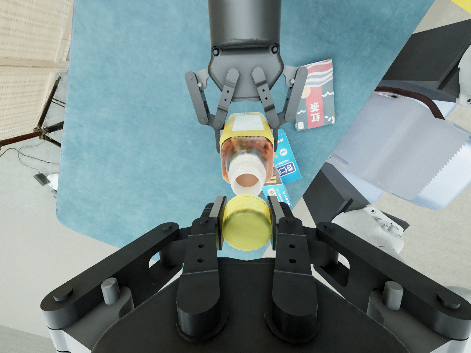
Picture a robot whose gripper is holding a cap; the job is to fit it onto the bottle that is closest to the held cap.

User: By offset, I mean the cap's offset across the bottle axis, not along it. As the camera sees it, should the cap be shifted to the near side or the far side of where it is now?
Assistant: the near side

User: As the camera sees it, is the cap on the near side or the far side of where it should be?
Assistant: the far side

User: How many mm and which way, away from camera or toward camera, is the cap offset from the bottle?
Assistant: 6.0 mm away from the camera.
